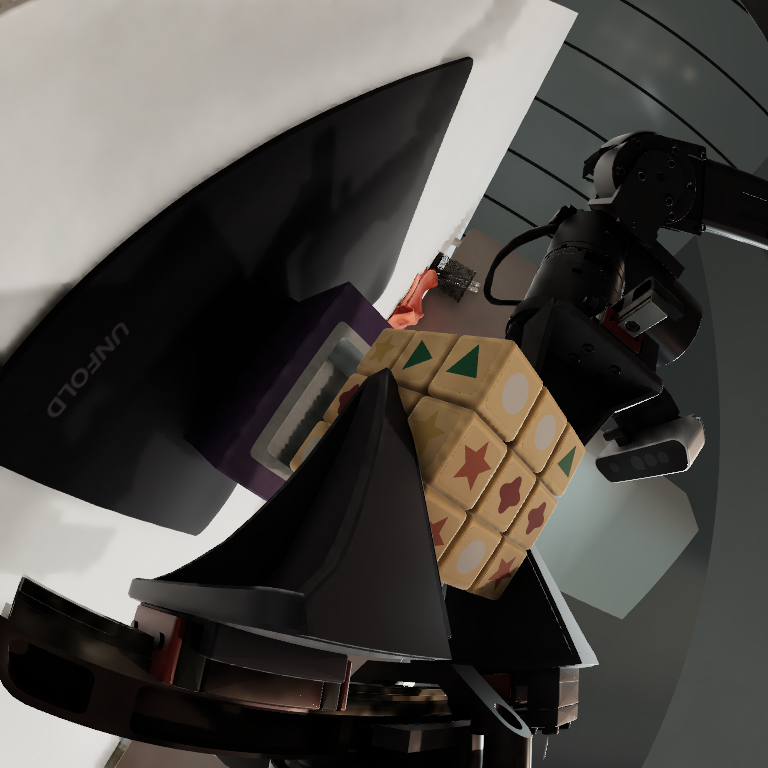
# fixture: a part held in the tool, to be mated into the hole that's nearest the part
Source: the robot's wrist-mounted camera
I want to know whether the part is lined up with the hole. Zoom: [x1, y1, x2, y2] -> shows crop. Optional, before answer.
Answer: [110, 230, 520, 640]
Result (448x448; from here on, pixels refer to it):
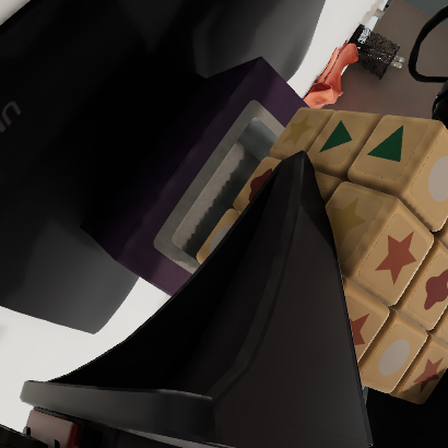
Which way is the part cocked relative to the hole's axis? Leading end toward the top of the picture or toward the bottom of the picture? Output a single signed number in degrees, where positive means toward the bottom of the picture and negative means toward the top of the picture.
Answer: -10
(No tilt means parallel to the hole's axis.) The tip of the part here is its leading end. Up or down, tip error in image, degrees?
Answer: Up 10°
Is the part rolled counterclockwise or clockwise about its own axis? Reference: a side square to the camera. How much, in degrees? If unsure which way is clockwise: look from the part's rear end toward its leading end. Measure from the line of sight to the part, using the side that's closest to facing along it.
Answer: Clockwise, 8 degrees
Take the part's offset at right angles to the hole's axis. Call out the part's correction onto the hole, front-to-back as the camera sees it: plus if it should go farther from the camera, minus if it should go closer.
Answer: +4.8 mm
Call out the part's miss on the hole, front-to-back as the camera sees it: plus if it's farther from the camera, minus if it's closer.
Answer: -4.8 mm
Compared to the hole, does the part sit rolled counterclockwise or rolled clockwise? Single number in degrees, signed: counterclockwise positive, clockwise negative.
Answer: 3
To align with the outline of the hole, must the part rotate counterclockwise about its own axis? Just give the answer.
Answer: No
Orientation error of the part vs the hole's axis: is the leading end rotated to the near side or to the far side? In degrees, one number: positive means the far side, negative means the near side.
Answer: 2
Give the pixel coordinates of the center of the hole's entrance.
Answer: [266, 218]
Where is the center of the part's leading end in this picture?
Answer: [306, 224]
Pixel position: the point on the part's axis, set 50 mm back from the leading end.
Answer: [413, 278]
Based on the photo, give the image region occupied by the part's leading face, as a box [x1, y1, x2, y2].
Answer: [192, 104, 393, 324]
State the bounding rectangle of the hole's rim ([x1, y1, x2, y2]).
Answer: [168, 114, 343, 313]
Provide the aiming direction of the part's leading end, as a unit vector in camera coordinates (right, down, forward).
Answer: [-0.52, -0.17, 0.84]
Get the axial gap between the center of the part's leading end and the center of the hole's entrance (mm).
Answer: 32.4 mm
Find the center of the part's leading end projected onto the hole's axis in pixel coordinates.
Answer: [316, 228]
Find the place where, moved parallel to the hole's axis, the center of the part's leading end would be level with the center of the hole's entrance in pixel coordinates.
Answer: [256, 215]
